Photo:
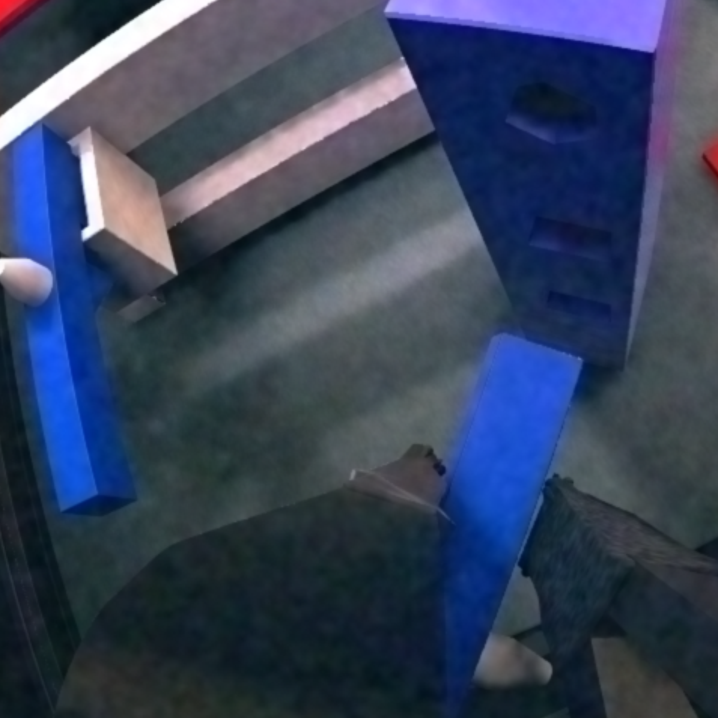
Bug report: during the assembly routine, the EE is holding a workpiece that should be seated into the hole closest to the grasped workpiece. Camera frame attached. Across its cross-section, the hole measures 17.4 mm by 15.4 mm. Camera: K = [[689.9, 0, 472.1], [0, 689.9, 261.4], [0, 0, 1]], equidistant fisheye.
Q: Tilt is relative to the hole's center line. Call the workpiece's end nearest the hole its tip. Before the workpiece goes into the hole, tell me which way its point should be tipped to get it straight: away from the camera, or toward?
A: Away
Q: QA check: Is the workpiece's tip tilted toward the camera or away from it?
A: The tip is tilted 6.3° toward the camera.
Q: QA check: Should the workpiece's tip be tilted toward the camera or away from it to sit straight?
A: The tip should be tilted 6.3° away from the camera.
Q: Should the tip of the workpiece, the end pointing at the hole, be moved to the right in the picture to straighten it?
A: No
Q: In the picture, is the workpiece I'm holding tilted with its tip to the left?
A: No
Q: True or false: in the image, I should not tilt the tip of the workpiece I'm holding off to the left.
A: False
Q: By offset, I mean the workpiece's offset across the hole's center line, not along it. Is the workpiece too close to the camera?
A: Yes.
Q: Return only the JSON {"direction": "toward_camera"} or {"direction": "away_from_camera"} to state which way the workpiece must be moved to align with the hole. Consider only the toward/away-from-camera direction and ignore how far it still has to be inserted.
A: {"direction": "away_from_camera"}
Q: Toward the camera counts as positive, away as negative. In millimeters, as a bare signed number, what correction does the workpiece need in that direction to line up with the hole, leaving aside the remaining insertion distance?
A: -10.4
